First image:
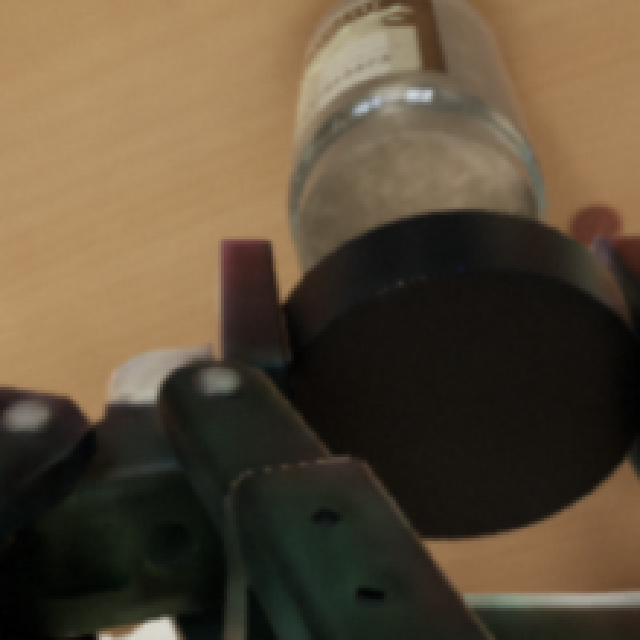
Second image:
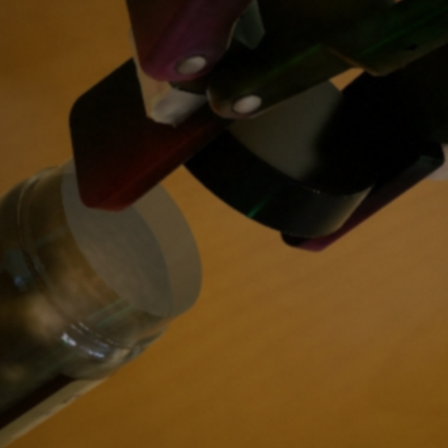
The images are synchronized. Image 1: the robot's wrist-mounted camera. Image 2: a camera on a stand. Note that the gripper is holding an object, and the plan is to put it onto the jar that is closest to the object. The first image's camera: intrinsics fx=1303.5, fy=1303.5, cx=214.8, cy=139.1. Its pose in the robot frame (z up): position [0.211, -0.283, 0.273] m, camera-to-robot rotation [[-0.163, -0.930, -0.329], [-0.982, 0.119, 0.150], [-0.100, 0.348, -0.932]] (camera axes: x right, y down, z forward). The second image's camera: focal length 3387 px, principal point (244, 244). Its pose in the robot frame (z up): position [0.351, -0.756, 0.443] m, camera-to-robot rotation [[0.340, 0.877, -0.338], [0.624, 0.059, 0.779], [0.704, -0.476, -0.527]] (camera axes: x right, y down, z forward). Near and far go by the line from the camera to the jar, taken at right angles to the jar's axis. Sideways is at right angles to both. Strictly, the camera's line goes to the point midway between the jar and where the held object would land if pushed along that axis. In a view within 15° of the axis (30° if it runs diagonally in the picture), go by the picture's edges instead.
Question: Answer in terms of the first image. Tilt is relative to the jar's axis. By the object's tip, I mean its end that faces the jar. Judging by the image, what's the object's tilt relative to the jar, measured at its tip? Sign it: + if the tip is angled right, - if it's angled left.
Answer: -4°
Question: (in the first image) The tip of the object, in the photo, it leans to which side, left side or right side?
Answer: left
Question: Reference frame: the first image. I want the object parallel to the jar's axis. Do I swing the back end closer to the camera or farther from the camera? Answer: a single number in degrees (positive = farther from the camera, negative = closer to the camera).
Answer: -14
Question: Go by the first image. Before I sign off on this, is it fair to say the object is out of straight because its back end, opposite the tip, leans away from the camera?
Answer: Yes
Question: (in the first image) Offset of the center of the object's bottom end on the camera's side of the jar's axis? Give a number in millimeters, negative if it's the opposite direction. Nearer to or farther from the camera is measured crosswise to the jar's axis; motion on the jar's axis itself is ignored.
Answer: 0.4
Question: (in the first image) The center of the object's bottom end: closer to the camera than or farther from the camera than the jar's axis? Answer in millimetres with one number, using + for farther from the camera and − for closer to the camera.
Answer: -0.4
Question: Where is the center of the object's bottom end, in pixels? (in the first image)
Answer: (446, 352)
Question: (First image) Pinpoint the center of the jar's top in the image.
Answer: (419, 247)
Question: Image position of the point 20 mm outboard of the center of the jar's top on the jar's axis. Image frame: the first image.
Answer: (427, 312)
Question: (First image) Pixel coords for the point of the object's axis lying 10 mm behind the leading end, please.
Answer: (460, 412)
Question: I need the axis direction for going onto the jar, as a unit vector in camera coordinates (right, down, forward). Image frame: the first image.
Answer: [0.10, -0.35, 0.93]
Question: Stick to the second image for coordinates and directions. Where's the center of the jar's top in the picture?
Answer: (132, 231)
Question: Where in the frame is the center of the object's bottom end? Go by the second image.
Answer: (247, 148)
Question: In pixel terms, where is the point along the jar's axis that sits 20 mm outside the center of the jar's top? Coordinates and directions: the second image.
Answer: (208, 178)
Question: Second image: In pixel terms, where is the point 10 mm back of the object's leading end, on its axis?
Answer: (279, 110)
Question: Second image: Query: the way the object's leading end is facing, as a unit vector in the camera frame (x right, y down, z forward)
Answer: [-0.56, 0.67, 0.48]
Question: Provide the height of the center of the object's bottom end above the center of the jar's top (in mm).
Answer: 31.5 mm
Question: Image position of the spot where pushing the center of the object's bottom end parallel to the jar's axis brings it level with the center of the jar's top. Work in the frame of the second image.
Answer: (127, 232)
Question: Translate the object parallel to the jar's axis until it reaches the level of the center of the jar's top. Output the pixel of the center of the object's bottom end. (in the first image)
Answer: (432, 242)
